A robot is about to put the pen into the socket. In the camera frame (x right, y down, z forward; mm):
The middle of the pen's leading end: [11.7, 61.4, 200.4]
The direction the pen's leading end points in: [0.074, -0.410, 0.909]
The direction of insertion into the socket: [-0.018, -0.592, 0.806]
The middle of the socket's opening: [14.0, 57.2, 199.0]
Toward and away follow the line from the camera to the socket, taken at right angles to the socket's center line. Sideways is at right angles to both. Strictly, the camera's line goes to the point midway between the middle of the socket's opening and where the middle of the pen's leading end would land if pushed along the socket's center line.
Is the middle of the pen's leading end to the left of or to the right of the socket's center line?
left
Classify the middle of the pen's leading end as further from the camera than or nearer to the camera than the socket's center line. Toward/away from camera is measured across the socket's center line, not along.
further
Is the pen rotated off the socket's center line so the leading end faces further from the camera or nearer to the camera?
further
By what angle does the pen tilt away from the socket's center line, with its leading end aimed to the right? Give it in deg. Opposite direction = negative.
4
